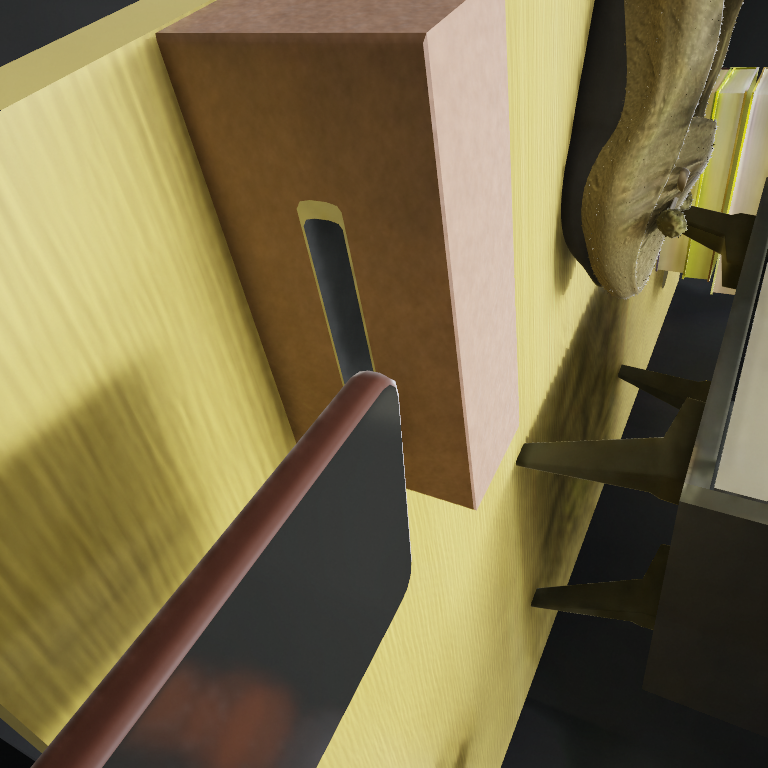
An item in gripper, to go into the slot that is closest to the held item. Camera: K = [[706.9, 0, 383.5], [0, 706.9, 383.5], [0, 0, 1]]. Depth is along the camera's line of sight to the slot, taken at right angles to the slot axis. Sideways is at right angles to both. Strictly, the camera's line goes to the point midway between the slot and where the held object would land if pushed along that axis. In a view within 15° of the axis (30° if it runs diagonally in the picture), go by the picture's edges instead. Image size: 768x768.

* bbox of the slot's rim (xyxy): [305, 218, 385, 435]
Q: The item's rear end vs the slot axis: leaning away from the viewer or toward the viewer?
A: toward
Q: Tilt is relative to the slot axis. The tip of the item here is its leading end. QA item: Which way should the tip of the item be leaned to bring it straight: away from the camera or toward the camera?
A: The tip should be leaned 9° toward the camera.
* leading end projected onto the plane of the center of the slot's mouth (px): [443, 397]
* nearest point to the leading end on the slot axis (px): [290, 414]
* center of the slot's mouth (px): [349, 340]
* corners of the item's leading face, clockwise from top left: [368, 368], [399, 375], [414, 569], [388, 561]
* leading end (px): [393, 478]
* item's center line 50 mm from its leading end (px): [292, 641]
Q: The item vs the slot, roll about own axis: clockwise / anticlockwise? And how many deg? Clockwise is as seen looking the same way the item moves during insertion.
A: clockwise, 1 deg
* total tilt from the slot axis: 9 deg
